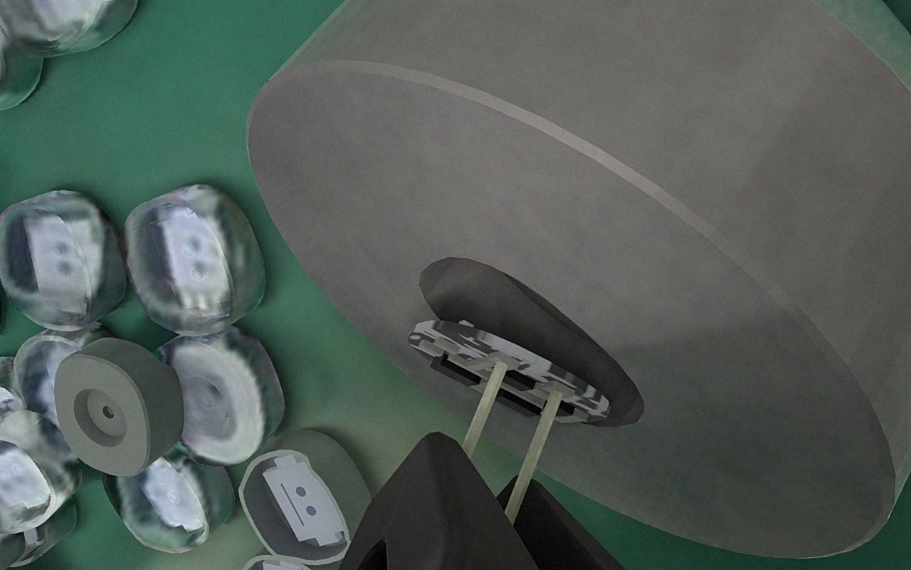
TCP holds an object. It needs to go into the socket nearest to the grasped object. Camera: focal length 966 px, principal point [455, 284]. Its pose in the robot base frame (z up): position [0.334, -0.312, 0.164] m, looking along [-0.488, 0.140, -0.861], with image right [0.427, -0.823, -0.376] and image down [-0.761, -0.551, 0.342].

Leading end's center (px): [512, 360]
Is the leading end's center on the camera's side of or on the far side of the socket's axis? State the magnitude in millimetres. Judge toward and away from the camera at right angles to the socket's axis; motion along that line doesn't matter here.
Far side, 2 mm
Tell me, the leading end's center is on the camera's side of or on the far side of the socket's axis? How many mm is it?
Far side, 2 mm
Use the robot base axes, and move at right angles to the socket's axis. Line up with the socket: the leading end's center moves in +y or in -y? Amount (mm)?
-y, 1 mm
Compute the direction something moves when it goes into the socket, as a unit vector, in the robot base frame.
[0.62, 0.00, -0.79]
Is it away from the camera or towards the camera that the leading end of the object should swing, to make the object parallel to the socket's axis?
Away
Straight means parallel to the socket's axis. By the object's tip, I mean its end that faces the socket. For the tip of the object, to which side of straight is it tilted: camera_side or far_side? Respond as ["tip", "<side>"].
["tip", "camera_side"]
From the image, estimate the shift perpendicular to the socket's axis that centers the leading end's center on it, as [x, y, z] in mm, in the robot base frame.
[1.4, -0.6, 1.1]
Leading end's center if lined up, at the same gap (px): [519, 358]
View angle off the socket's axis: 68°
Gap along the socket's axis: 2 mm
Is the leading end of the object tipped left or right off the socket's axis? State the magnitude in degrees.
Left, 12°
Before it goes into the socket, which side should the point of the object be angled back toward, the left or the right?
It should be angled back toward the right.
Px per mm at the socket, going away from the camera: 3.0
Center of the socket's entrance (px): [527, 346]
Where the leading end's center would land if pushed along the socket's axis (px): [520, 348]
